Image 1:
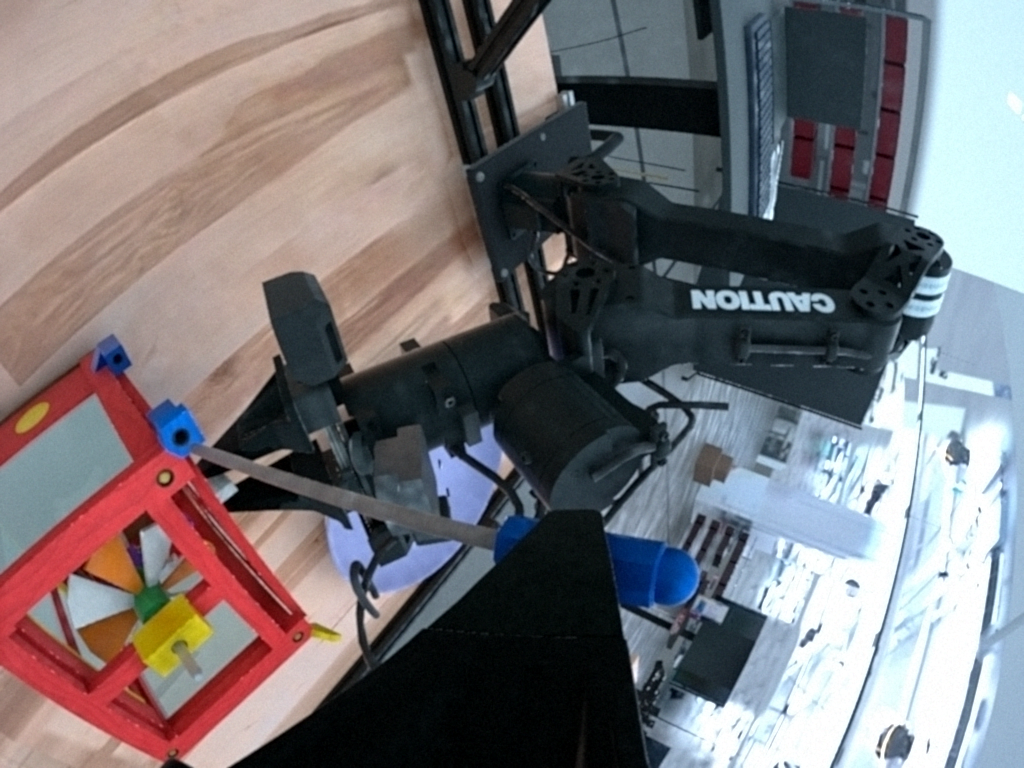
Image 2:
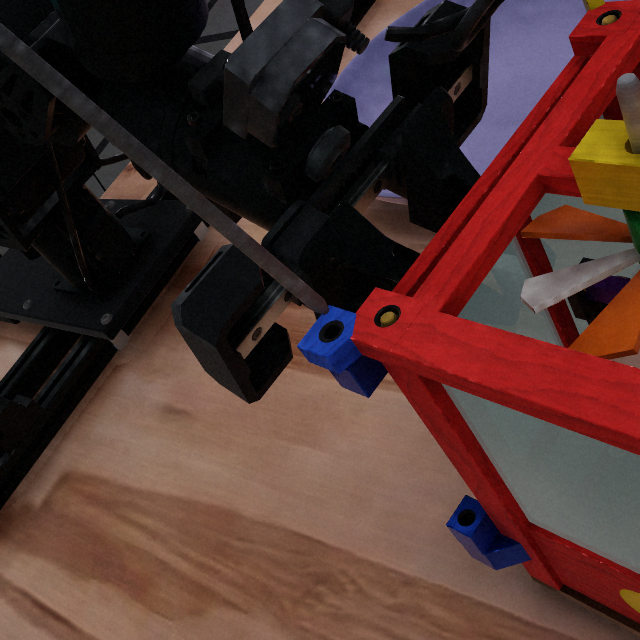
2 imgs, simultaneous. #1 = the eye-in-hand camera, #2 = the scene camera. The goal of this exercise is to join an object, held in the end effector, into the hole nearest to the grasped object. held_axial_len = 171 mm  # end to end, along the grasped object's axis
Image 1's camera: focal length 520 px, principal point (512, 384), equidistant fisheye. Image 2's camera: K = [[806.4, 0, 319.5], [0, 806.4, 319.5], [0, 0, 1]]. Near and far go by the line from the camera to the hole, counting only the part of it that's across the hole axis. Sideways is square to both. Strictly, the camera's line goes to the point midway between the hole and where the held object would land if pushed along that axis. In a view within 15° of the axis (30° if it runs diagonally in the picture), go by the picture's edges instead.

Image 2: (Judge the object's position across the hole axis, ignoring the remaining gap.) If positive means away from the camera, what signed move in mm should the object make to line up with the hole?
-2.2 mm
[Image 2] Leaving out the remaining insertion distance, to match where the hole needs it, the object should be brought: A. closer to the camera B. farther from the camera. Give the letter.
A
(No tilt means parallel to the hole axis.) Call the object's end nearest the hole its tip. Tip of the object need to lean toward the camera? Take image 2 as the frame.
No
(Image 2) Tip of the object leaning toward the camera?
Yes
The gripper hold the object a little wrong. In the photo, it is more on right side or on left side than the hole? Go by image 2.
Right side
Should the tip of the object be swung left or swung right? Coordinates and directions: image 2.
It should be swung left.
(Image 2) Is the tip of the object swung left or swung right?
It's swung right.
